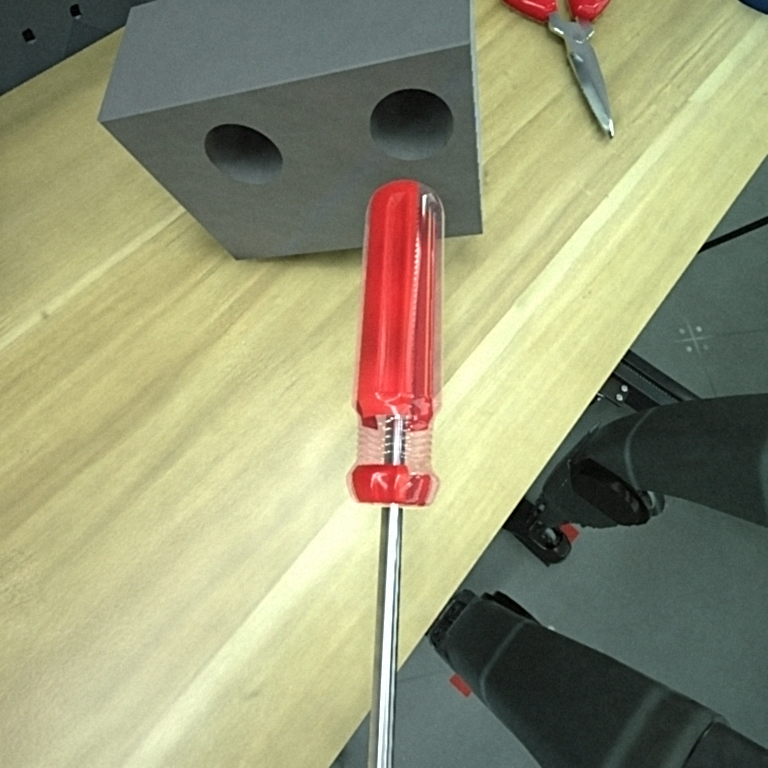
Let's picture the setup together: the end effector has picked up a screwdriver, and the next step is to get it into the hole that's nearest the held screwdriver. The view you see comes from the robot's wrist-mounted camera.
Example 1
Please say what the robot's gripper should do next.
Shift the screwdriver 0.8 mm right and 7.3 mm closer to the camera. Then slide it straight in.
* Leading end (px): (405, 199)
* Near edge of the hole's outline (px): (413, 88)
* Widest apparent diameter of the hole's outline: 85 px
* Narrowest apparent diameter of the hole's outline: 71 px
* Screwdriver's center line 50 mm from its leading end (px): (398, 362)
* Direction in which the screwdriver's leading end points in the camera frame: [0.05, -0.95, 0.30]
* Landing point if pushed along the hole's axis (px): (407, 148)
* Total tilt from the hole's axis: 0°
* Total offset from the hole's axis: 7.3 mm
